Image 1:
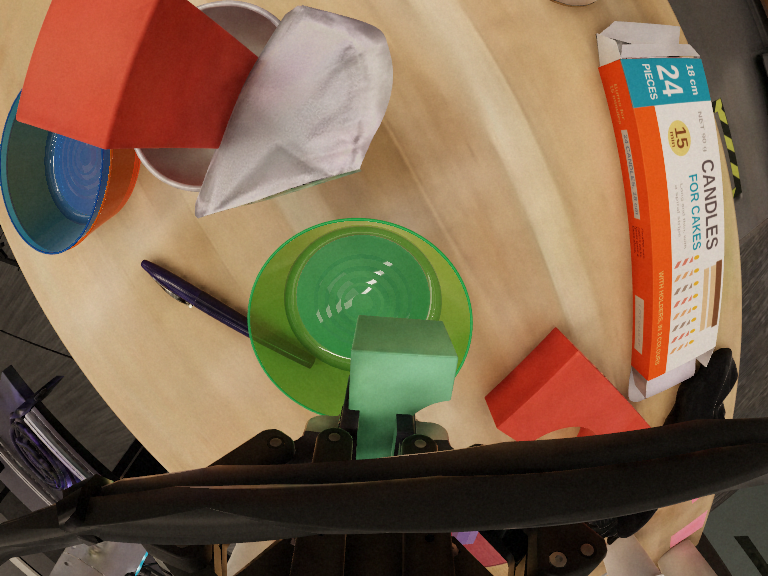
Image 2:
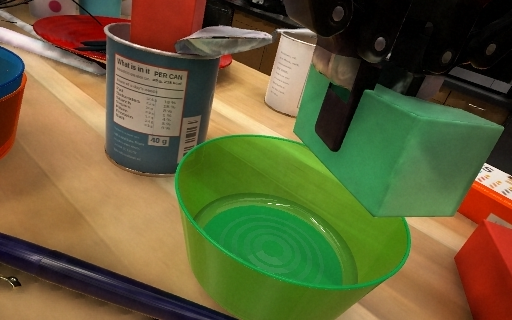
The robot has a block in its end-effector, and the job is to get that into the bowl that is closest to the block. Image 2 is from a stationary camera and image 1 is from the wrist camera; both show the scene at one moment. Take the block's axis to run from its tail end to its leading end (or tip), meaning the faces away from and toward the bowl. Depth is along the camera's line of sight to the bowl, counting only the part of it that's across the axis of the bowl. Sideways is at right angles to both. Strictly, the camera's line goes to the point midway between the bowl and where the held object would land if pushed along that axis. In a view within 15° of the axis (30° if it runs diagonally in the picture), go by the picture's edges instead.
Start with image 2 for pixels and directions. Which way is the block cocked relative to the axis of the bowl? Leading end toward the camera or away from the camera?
Toward
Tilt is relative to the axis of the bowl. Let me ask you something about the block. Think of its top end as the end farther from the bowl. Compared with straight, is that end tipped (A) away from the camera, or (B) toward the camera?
A
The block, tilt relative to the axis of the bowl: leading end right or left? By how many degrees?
Right, 3°
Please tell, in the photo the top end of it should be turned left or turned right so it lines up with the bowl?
right
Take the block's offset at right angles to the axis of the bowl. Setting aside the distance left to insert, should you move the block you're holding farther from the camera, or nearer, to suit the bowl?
Farther
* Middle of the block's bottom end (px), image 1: (393, 390)
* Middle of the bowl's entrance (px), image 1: (358, 334)
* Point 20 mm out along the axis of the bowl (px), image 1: (355, 353)
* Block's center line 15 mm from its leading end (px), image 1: (394, 407)
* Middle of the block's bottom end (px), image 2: (359, 167)
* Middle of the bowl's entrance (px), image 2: (293, 189)
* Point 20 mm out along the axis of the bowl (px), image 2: (305, 156)
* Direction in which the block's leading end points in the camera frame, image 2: [-0.20, 0.88, 0.43]
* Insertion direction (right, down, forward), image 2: [-0.23, 0.85, 0.48]
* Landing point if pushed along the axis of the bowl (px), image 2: (339, 209)
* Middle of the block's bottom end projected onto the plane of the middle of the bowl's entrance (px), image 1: (392, 363)
